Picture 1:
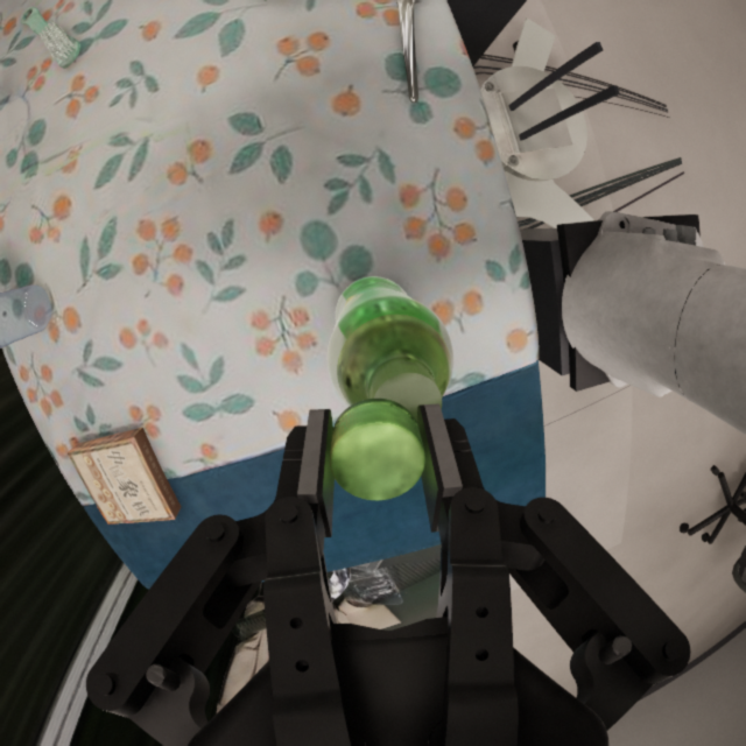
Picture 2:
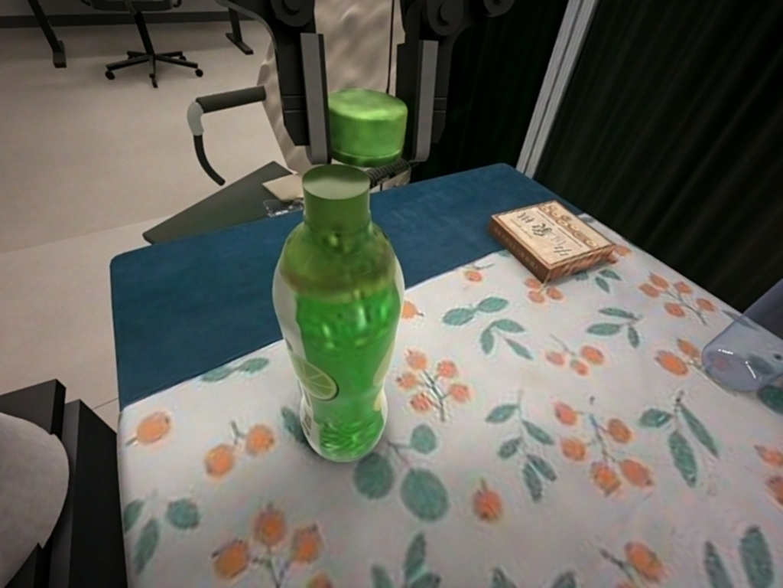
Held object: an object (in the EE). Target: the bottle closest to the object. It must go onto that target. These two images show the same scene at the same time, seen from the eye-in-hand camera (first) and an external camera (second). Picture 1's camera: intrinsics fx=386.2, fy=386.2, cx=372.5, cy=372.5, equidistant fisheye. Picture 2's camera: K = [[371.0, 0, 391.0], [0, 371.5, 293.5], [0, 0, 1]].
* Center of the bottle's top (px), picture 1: (407, 406)
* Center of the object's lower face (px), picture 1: (376, 438)
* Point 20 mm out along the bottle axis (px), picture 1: (416, 432)
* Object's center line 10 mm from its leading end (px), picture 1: (377, 453)
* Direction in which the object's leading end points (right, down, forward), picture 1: [-0.02, -0.33, 0.94]
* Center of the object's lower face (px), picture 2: (363, 149)
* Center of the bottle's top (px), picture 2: (336, 180)
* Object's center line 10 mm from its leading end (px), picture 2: (364, 122)
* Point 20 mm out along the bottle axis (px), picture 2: (334, 125)
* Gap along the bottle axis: 0.75 cm
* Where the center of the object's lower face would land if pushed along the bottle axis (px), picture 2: (362, 167)
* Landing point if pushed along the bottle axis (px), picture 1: (374, 428)
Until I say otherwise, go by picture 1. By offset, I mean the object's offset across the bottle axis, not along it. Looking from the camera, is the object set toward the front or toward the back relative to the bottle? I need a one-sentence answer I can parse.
It is set toward the back.
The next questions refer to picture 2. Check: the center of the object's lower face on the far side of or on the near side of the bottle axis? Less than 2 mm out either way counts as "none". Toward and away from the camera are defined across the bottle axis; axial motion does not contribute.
Far side
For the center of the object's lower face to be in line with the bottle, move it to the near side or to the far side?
Near side
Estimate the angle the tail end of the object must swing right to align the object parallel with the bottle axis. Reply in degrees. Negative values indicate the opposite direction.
-2
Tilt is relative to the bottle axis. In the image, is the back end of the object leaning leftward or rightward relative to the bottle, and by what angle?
Rightward, 2°
